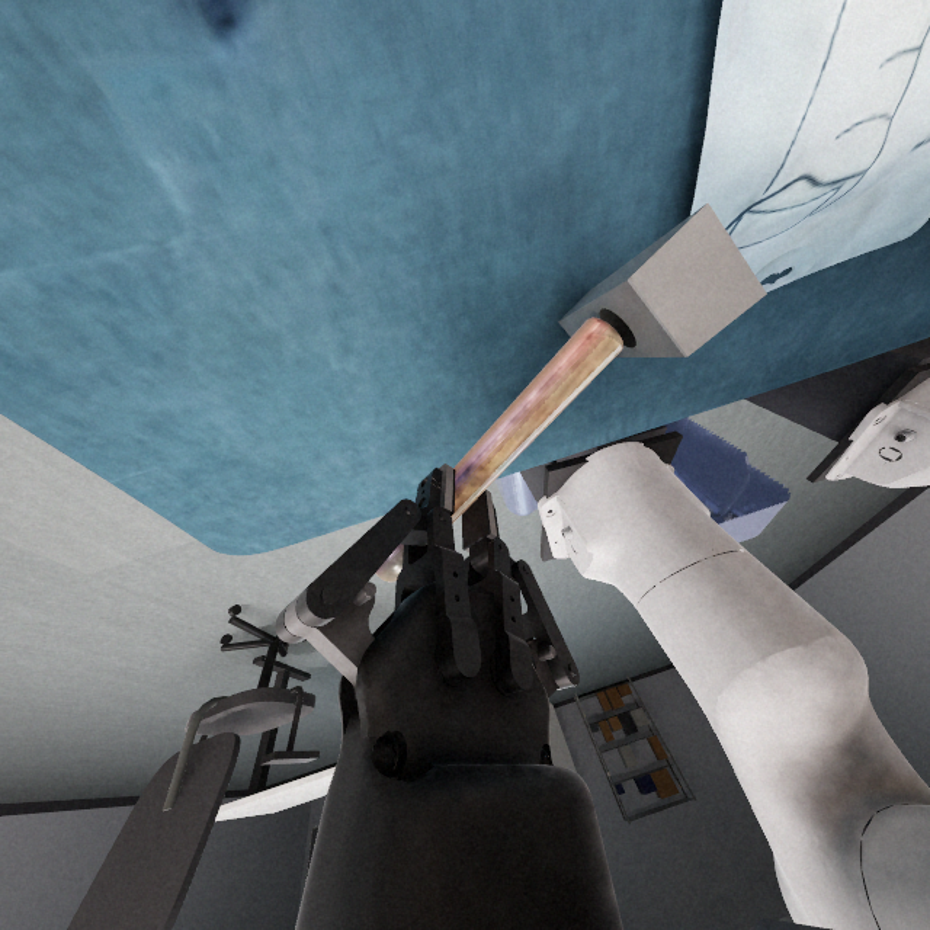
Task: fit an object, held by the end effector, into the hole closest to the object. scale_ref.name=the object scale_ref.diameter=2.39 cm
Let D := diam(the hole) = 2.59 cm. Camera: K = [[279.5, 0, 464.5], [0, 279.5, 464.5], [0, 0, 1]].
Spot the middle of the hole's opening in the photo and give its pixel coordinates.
(617, 328)

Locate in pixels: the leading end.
(606, 332)

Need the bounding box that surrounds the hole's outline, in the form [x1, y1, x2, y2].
[599, 308, 636, 347]

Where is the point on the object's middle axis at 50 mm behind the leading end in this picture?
(537, 406)

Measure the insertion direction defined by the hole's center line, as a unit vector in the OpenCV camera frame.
[0.70, -0.64, -0.32]

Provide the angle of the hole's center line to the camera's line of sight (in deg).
73°

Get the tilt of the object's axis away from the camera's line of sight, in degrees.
72°

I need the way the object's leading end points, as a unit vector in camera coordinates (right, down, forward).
[0.65, -0.71, -0.28]

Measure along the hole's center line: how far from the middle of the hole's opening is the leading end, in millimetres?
4.7 mm

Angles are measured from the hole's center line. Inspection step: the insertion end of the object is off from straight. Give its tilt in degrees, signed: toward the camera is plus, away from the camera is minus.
-3°

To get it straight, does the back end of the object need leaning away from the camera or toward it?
Away from the camera

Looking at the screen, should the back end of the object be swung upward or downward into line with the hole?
upward

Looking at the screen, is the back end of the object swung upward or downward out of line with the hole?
downward

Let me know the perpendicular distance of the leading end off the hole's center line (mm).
2.4 mm
